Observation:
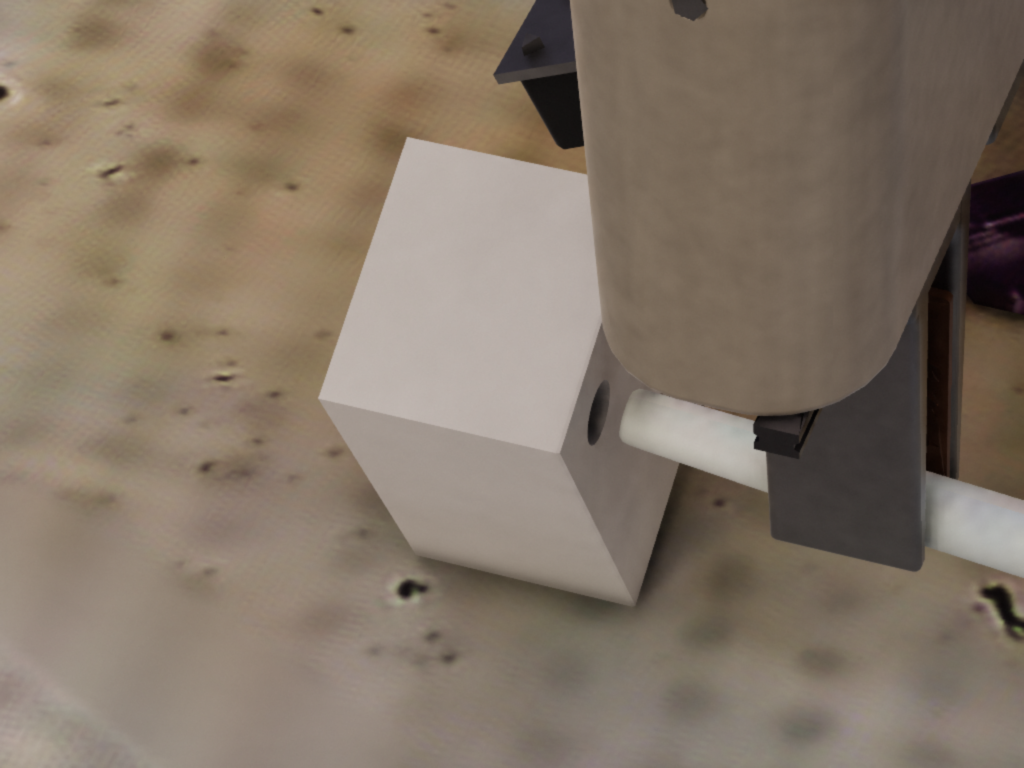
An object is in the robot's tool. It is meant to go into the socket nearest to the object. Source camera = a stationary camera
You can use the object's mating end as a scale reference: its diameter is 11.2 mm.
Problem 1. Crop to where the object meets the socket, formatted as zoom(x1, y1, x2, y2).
zoom(530, 330, 790, 590)
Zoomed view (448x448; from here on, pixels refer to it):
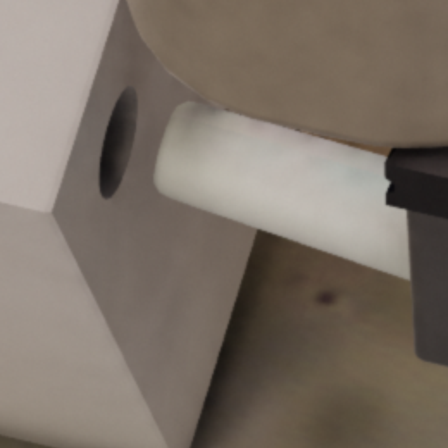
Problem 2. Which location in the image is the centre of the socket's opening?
(118,142)
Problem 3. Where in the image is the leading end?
(165,144)
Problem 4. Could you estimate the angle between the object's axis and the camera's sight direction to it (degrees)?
81°
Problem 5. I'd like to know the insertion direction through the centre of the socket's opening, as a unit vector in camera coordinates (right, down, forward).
[-0.94, -0.21, 0.28]
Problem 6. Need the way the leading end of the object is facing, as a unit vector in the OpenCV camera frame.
[-0.94, -0.29, 0.19]
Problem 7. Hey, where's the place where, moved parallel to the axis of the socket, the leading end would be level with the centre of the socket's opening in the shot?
(117,133)
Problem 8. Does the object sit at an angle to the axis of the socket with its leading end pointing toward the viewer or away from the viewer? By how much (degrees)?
Toward, 5°
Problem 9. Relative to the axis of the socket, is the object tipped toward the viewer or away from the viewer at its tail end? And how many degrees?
Away, 5°
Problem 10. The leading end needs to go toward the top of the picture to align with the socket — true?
No
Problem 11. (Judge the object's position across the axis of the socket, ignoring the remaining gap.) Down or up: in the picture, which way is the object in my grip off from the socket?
up
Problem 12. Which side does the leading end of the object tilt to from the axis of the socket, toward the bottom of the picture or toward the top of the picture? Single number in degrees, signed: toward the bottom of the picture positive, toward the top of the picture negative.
-4
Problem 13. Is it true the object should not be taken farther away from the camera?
No
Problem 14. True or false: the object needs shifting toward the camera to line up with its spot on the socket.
False
